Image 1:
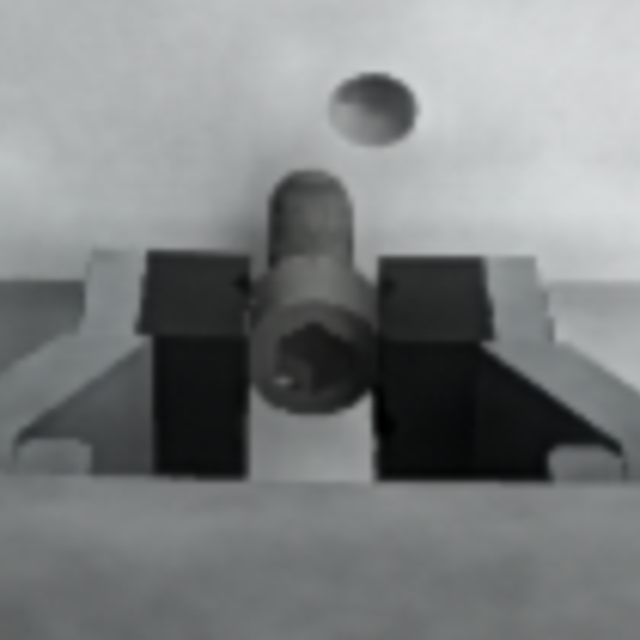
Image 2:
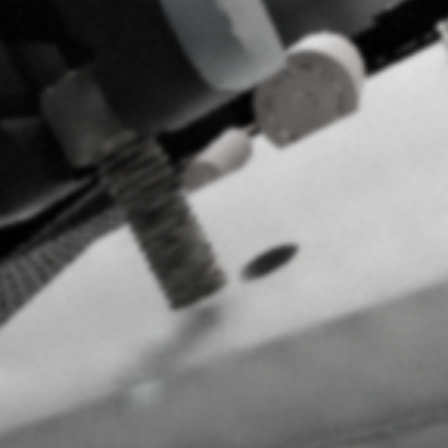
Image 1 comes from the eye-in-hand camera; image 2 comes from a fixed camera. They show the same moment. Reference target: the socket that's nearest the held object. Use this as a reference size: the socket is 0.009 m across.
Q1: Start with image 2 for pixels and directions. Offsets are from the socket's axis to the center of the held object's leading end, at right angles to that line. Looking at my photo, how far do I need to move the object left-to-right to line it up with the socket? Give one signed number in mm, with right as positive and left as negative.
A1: +9.3 mm
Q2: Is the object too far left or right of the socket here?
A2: left
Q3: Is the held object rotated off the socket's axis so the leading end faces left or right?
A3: left
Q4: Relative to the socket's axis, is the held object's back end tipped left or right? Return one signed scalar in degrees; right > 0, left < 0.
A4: 2
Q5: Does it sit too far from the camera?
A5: No.
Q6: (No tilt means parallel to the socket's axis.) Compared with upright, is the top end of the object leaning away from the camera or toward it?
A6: away
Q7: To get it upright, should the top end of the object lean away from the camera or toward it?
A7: toward
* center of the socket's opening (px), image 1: (371, 112)
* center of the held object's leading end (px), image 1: (310, 204)
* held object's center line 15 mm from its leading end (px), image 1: (311, 282)
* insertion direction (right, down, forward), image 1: [-0.11, -0.55, 0.83]
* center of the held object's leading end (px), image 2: (200, 295)
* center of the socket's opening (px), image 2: (266, 262)
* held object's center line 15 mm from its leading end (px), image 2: (142, 183)
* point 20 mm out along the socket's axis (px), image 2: (191, 125)
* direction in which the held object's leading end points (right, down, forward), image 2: [0.46, 0.88, 0.12]
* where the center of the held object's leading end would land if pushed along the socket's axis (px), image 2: (209, 311)
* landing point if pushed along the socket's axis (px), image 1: (310, 190)
